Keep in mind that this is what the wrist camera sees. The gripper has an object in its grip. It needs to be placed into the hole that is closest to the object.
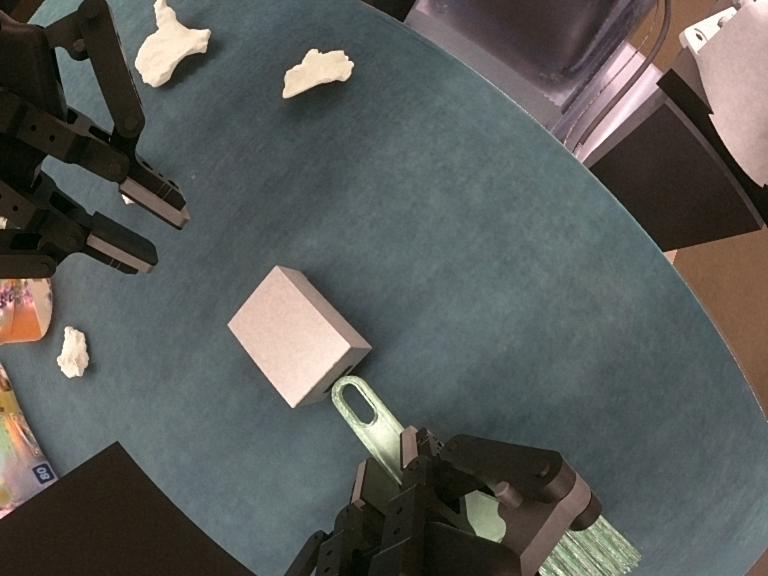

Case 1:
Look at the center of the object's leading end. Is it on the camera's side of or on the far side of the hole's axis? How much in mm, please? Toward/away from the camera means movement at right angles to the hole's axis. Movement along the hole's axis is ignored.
Can't tell exactly from this view: somewhere between 10.0 mm to the camera's side and 1.0 mm to the far side. I'd look again from closer, or from another side.

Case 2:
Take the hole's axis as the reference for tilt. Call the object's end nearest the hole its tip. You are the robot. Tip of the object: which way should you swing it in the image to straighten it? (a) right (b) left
b

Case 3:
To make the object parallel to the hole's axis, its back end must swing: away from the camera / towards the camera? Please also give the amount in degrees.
1° away
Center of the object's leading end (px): (339, 379)
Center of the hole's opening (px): (337, 379)
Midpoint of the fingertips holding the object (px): (398, 463)
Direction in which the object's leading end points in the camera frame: [-0.62, -0.71, 0.34]
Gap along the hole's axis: 1.4 mm
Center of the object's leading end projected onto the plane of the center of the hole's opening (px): (337, 378)
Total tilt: 6°
